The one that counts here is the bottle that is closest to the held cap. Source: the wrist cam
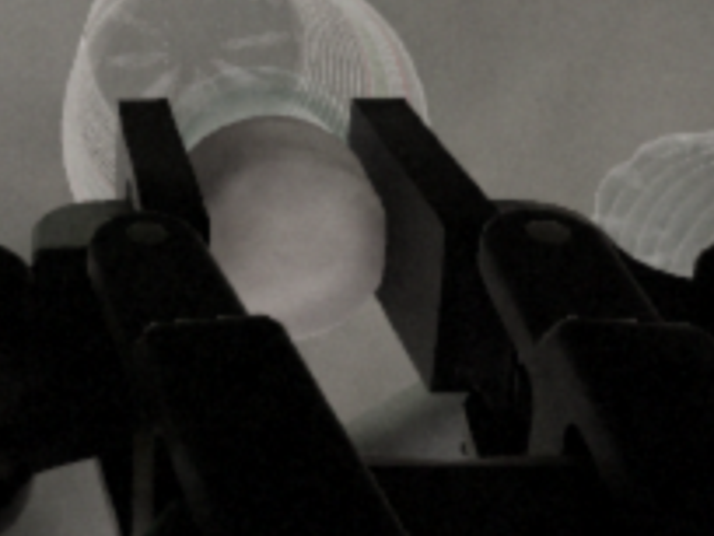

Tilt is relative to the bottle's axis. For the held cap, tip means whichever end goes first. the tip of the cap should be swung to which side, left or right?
right
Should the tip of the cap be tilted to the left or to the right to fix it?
The tip should be tilted to the right.
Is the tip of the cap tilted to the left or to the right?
The tip is tilted to the left.
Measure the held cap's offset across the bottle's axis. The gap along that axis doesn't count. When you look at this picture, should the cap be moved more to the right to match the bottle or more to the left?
right
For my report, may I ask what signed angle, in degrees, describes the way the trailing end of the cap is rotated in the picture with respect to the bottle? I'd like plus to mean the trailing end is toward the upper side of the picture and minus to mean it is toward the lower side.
-14°
